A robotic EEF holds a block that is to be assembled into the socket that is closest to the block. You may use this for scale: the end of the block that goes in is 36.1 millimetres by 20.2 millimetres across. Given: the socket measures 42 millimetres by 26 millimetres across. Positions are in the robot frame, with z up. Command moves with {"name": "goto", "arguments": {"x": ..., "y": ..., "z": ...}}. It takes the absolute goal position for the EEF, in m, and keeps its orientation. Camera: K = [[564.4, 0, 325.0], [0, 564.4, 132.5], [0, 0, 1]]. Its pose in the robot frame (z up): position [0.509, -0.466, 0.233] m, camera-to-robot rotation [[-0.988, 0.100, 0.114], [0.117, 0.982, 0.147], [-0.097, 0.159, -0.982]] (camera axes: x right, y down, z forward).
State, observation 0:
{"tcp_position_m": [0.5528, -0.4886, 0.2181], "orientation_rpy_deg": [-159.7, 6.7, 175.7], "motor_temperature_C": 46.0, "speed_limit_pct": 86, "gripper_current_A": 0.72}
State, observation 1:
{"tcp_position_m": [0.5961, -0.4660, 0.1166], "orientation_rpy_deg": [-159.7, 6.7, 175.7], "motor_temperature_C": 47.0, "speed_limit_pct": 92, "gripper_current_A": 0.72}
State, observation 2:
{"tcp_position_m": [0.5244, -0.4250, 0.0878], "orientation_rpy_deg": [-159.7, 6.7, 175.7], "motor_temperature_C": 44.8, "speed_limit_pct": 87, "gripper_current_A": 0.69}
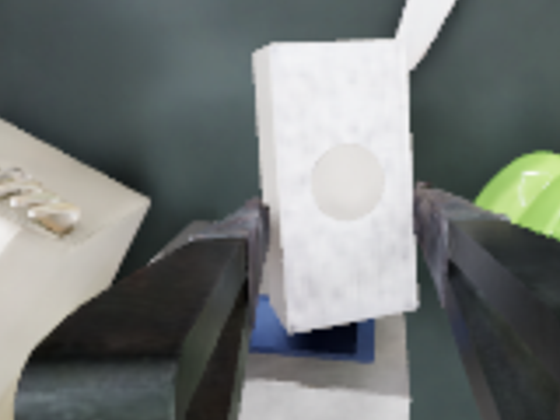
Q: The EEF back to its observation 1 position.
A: {"name": "goto", "arguments": {"x": 0.5961, "y": -0.4660, "z": 0.1166}}
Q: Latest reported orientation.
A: [-159.7, 6.7, 175.7]
